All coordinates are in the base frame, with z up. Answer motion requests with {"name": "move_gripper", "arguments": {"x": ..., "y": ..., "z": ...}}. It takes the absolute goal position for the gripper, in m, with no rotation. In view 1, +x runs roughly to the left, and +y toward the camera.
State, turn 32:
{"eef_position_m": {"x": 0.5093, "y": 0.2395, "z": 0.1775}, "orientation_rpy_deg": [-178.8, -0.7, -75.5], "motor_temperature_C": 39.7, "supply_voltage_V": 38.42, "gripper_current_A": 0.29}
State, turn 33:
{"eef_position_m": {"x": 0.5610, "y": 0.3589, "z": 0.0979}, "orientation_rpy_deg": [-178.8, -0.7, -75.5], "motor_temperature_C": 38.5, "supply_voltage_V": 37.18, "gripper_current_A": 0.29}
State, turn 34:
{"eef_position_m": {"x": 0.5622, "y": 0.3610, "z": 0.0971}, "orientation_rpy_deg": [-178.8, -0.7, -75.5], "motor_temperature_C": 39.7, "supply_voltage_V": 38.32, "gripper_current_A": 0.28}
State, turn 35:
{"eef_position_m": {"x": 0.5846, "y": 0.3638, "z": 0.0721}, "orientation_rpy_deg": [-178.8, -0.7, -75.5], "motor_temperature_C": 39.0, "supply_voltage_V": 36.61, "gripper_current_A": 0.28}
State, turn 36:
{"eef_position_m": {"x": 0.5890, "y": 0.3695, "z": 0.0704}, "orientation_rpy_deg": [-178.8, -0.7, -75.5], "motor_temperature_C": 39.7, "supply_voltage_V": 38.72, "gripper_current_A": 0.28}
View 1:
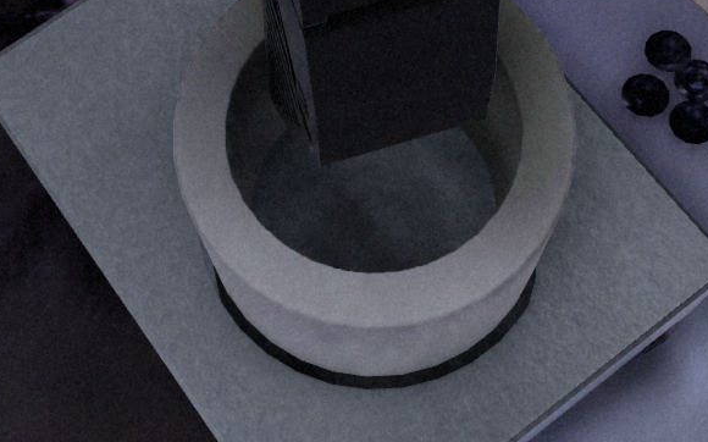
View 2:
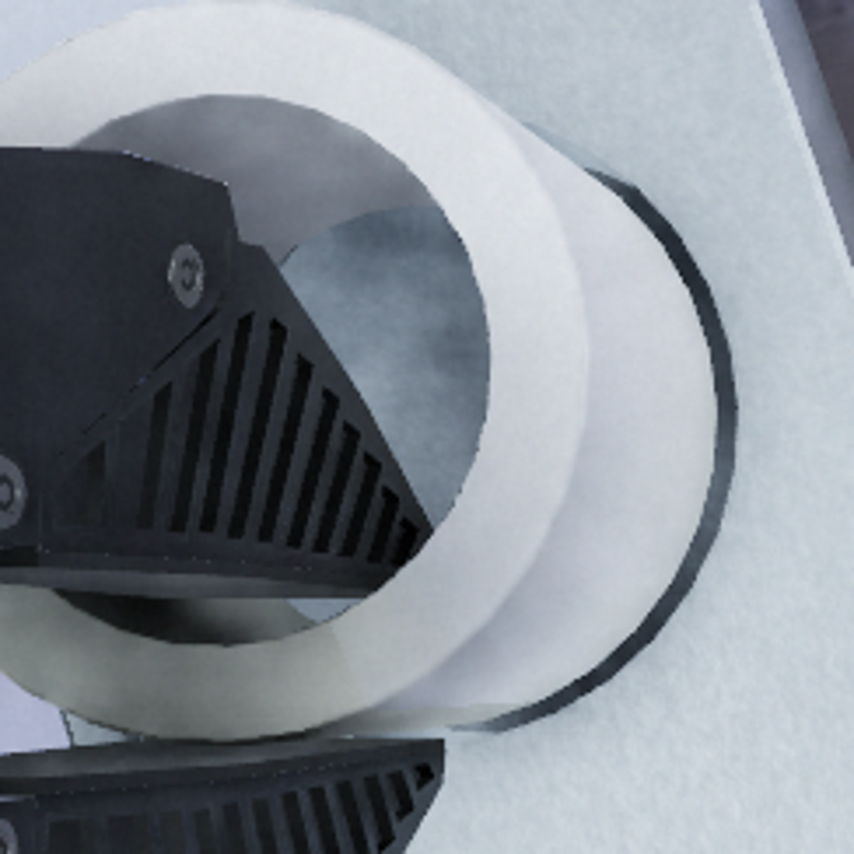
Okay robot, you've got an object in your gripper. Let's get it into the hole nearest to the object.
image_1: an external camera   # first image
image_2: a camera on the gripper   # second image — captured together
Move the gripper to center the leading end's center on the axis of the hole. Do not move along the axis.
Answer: {"name": "move_gripper", "arguments": {"x": 0.5889, "y": 0.3697, "z": 0.0704}}
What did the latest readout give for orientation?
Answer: [-178.8, -0.7, -75.5]
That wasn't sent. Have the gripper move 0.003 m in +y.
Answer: {"name": "move_gripper", "arguments": {"x": 0.5890, "y": 0.3725, "z": 0.0704}}
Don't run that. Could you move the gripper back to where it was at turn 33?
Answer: {"name": "move_gripper", "arguments": {"x": 0.5610, "y": 0.3589, "z": 0.0979}}
